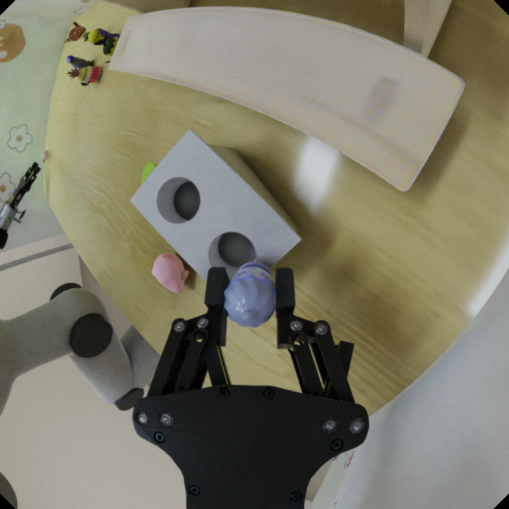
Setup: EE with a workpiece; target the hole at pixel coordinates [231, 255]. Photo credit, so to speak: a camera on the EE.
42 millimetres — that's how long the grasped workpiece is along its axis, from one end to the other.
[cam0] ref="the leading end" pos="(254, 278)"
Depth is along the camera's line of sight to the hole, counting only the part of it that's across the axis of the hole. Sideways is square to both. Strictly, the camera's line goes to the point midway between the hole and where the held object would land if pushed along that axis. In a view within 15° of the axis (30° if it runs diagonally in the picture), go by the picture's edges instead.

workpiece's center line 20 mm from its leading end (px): (251, 294)
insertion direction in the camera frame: [0.07, -0.21, 0.98]
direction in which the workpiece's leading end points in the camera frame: [0.07, -0.27, 0.96]
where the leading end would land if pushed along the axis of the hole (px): (254, 277)
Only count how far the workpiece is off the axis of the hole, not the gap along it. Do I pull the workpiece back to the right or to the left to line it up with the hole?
left
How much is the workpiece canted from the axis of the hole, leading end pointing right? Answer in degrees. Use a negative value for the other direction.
-2
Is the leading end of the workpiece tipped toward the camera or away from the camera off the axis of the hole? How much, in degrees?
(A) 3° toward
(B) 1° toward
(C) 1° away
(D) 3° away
A
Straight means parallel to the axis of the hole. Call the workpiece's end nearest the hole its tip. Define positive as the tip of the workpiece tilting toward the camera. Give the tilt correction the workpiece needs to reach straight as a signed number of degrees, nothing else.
-3
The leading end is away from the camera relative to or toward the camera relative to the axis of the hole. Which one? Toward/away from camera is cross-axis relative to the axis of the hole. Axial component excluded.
away
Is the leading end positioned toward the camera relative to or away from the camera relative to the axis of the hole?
away
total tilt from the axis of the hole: 4°
